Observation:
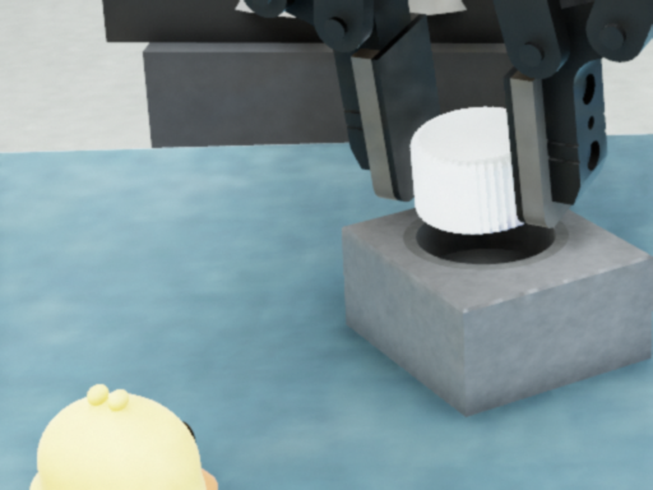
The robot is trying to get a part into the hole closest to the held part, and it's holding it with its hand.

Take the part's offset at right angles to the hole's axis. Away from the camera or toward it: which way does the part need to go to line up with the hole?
toward
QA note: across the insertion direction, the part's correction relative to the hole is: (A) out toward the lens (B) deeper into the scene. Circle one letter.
A
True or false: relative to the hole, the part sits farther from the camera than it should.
True
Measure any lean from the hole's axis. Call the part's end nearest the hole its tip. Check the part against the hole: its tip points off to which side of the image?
Right
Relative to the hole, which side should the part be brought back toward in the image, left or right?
Right
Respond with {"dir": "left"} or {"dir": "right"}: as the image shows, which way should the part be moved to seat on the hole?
{"dir": "right"}
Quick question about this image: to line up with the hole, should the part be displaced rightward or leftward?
It should be displaced rightward.
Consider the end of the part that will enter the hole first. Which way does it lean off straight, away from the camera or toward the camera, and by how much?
Away from the camera, 6°
